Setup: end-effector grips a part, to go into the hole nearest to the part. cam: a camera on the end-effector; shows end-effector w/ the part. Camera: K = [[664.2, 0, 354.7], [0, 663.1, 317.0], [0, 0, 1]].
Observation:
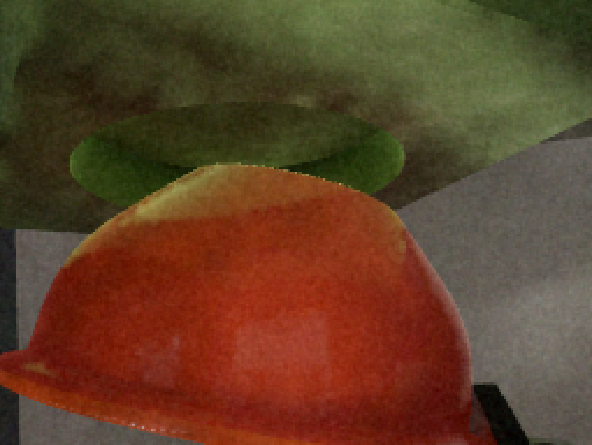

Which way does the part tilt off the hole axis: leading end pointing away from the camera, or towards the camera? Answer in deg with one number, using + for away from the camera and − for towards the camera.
-5

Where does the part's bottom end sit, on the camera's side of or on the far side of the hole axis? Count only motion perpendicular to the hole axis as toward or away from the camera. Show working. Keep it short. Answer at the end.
Leading end at (296,198), hole at (244,174)
Gap along the axis ≈ 9.2 mm
Pushed straight in, it lands at (294,161)
Its miss has a component of 11.3 px towards the camera
Scale that way ≈ 1.44 px/mm
Offset = 11.3 / 1.44 = 7.8 mm
Answer: Camera's side

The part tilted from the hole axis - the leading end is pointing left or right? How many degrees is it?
Right, 15°
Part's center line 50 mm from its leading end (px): (254,405)
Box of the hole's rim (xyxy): [70, 103, 403, 219]
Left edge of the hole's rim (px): (77,182)
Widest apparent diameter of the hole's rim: 334 px
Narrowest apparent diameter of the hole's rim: 117 px
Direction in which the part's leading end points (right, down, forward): [0.19, -0.98, 0.07]
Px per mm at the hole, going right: 4.1
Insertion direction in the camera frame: [-0.08, -0.99, 0.12]
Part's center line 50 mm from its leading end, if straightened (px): (312,409)
